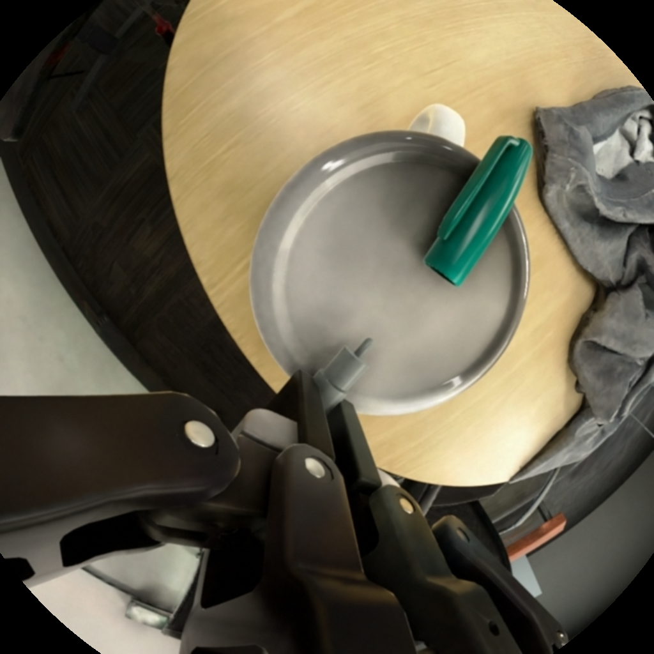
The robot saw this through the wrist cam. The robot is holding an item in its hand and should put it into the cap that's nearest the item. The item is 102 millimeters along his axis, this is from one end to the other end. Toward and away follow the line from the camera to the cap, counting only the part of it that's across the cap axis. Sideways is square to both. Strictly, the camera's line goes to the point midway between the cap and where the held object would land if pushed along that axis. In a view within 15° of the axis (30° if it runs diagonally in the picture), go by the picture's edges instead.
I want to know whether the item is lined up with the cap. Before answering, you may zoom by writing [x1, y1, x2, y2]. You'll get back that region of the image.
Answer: [260, 180, 520, 440]
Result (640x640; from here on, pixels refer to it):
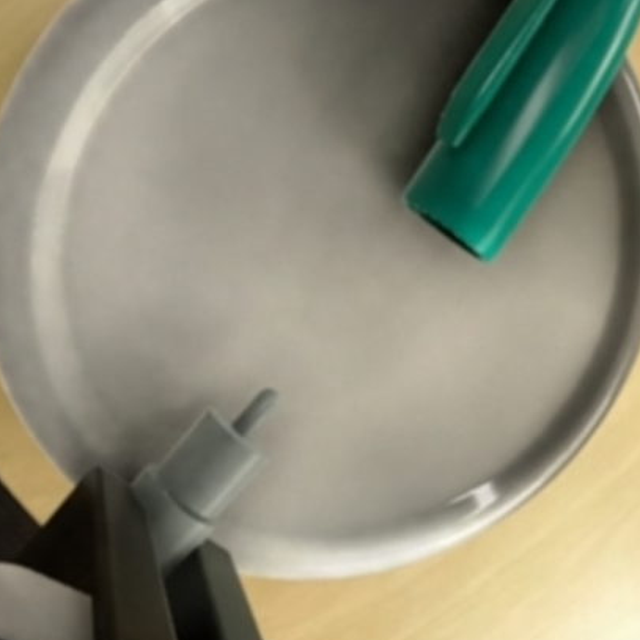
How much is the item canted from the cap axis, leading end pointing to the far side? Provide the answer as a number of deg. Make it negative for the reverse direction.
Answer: 11
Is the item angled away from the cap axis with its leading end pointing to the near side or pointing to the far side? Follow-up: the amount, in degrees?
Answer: 11° to the far side
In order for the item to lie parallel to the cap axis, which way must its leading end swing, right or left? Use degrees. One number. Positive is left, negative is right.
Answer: 3
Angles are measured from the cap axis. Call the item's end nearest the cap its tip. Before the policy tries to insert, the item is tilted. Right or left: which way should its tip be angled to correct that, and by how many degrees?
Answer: Left, 3 degrees
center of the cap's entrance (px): (444, 231)
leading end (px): (276, 390)
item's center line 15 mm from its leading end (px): (194, 484)
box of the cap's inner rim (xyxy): [406, 202, 483, 260]
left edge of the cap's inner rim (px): (405, 202)
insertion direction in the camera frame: [0.54, -0.78, -0.31]
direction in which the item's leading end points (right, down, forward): [0.63, -0.76, -0.15]
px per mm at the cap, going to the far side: 0.7
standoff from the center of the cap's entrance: 26 mm
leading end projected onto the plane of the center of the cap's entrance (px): (410, 205)
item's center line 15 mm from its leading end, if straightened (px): (204, 483)
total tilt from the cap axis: 11°
